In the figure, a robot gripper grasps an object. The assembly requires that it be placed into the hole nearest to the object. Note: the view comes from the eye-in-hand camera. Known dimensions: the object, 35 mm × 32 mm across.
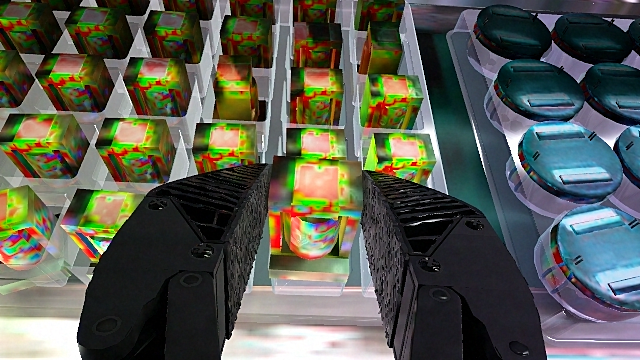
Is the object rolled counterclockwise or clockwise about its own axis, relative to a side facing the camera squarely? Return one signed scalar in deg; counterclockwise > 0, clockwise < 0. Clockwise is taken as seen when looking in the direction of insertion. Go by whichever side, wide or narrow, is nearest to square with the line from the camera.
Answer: 3.1
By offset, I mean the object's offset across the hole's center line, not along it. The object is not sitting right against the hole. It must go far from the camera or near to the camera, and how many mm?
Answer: Far from the camera, by 15 mm.
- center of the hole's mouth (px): (311, 237)
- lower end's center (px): (309, 247)
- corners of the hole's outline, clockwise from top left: (273, 201), (349, 204), (352, 276), (267, 273)
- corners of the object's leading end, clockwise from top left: (283, 215), (338, 219), (337, 282), (277, 278)
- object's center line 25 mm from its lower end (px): (312, 219)
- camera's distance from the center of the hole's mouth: 21.4 cm
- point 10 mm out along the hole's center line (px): (312, 227)
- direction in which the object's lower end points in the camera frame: [-0.07, 0.58, 0.81]
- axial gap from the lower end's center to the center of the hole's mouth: 19 mm
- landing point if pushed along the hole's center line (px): (307, 264)
